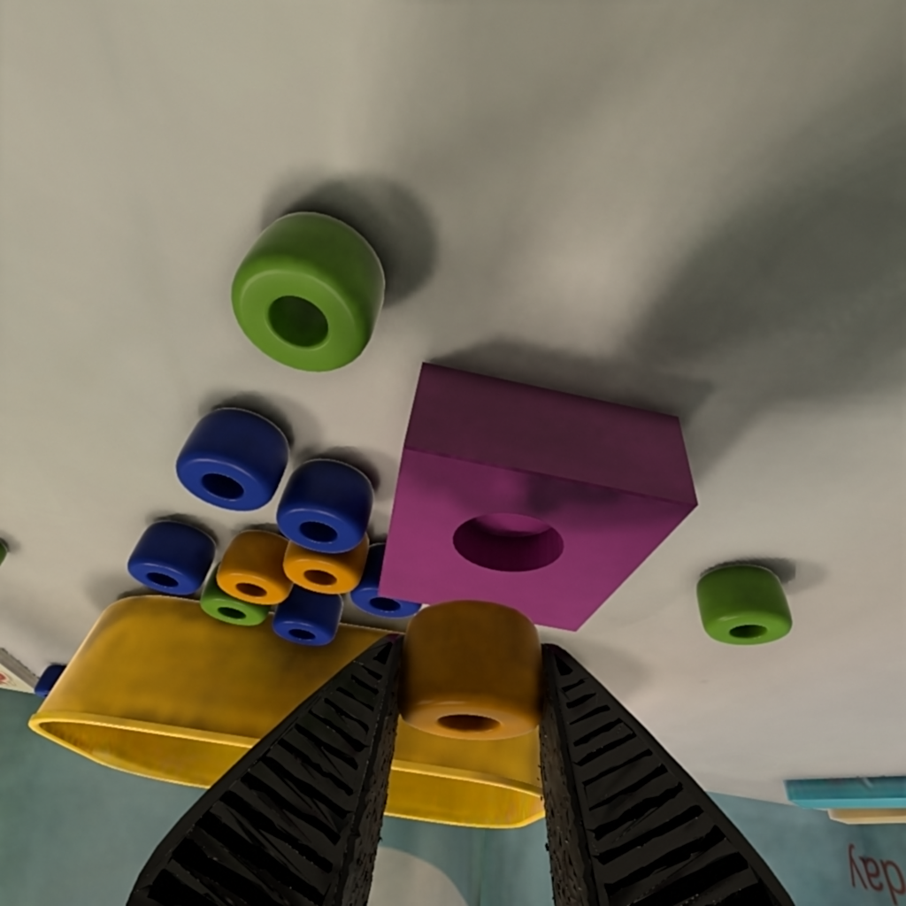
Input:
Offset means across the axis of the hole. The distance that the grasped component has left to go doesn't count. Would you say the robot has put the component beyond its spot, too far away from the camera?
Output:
No
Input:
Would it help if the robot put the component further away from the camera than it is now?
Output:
Yes
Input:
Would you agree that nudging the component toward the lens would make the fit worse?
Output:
Yes
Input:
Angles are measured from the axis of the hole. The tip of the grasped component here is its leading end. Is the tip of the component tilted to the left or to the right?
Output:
The tip is tilted to the left.
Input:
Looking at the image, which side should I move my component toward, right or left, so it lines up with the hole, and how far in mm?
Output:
Right, 6.7 mm
